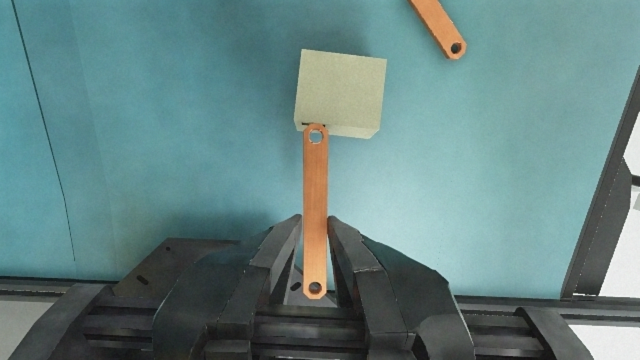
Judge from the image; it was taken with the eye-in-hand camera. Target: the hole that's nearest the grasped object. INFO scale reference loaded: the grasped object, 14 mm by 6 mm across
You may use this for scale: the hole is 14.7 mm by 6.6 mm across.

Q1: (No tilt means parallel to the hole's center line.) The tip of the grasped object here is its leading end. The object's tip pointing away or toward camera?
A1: toward
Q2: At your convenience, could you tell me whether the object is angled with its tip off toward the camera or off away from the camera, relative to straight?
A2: Toward
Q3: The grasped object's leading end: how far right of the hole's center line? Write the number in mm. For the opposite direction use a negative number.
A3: 1
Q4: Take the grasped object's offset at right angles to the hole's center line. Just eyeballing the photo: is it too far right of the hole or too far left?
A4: It's too far right.
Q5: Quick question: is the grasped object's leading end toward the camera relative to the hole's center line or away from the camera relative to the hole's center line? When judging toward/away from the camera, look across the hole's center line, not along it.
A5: toward
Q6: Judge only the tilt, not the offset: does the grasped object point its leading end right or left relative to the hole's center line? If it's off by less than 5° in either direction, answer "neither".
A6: left
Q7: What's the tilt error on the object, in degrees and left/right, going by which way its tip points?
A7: 6.2° left
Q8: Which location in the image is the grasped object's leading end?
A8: (315, 123)
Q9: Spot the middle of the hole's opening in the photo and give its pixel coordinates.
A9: (313, 124)
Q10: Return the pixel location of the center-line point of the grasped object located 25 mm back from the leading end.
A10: (315, 167)
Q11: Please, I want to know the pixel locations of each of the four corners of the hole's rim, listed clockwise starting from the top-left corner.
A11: (301, 122), (325, 125), (324, 127), (301, 124)
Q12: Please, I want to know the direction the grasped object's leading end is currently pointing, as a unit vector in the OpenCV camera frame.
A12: [0.01, -0.99, -0.12]
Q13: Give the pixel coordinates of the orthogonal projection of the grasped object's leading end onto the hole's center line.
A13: (312, 128)
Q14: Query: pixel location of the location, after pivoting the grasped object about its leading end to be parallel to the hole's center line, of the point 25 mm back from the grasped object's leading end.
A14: (310, 167)
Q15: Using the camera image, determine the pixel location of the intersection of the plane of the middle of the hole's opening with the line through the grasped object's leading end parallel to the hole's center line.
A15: (316, 119)
